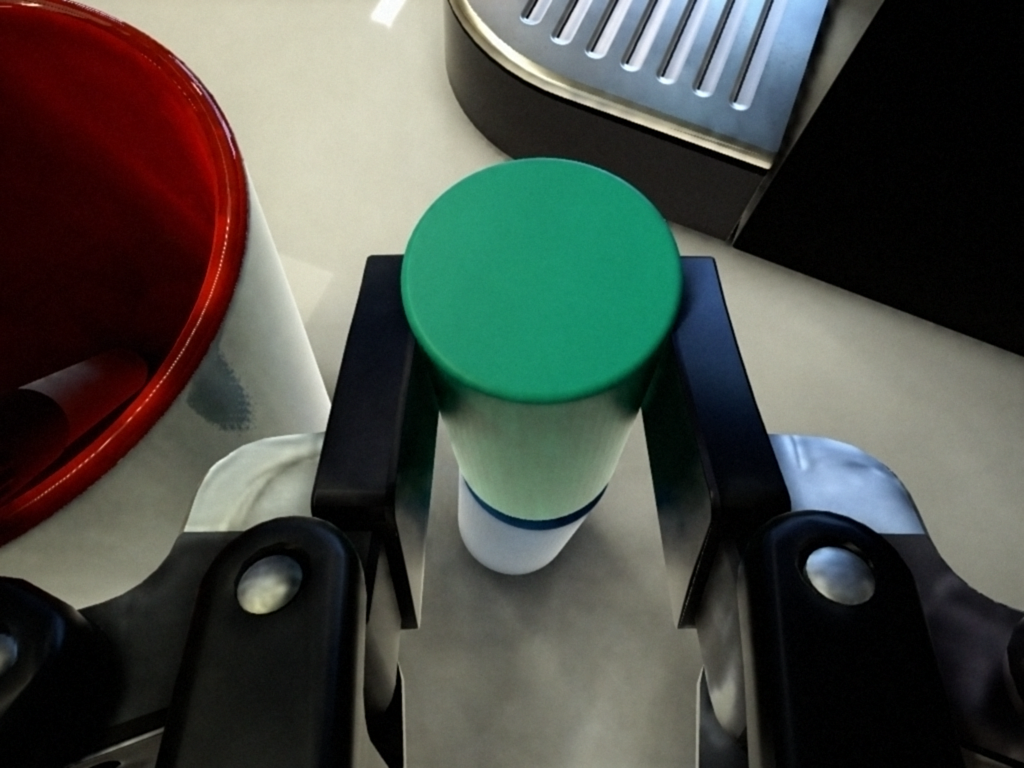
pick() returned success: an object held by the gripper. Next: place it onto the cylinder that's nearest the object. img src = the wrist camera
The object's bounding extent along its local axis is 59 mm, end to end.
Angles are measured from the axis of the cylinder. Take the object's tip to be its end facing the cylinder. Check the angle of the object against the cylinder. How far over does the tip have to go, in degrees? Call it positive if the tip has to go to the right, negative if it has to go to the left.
-5°

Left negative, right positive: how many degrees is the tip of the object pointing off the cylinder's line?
5°

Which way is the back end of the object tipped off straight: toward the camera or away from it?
The back end is tipped toward the camera.

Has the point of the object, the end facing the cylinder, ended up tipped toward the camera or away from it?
Away from it

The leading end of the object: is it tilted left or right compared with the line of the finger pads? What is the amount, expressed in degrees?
right, 1°

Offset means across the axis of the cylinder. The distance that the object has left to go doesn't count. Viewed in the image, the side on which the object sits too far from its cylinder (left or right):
Left

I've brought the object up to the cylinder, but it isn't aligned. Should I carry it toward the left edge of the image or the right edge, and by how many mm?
The right edge, 0.7 mm

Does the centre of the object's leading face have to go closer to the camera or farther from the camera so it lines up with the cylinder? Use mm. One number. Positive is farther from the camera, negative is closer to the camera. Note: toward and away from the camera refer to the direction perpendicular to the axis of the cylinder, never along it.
+0.5

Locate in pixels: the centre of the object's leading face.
[537, 439]

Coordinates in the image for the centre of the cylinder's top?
[536, 451]

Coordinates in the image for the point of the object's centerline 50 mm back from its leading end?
[540, 310]

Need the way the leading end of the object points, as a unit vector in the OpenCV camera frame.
[0.03, 0.37, 0.93]

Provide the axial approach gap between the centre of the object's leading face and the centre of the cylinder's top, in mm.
8.3 mm

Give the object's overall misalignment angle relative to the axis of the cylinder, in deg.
5°
